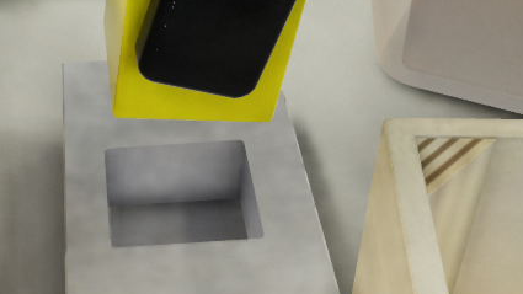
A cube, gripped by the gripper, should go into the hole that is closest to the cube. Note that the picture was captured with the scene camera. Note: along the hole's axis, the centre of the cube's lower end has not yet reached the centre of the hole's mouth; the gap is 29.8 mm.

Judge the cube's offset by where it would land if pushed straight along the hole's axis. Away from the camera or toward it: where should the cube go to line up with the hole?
Toward it
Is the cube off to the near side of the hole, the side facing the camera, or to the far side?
far
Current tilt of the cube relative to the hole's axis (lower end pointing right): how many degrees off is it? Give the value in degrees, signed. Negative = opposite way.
-8
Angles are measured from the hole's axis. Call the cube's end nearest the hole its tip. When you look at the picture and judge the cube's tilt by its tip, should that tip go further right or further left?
The tip should go further right.
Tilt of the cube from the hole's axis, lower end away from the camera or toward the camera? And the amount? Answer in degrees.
Away, 2 degrees
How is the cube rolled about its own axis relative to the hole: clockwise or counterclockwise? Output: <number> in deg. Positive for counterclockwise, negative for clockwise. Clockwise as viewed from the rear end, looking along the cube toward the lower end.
1
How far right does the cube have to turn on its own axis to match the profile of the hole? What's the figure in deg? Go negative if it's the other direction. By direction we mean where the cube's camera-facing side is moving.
-1
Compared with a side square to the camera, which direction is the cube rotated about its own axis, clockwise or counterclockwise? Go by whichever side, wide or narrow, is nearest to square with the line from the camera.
Counterclockwise
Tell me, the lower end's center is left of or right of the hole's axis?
Right
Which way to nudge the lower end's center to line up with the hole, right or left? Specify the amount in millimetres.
Left, 0.6 mm
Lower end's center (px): [183, 71]
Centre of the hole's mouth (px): [180, 191]
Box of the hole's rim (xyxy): [104, 139, 264, 248]
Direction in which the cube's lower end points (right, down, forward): [-0.09, 0.68, 0.73]
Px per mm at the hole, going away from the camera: 3.1
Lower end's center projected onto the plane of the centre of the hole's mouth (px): [183, 184]
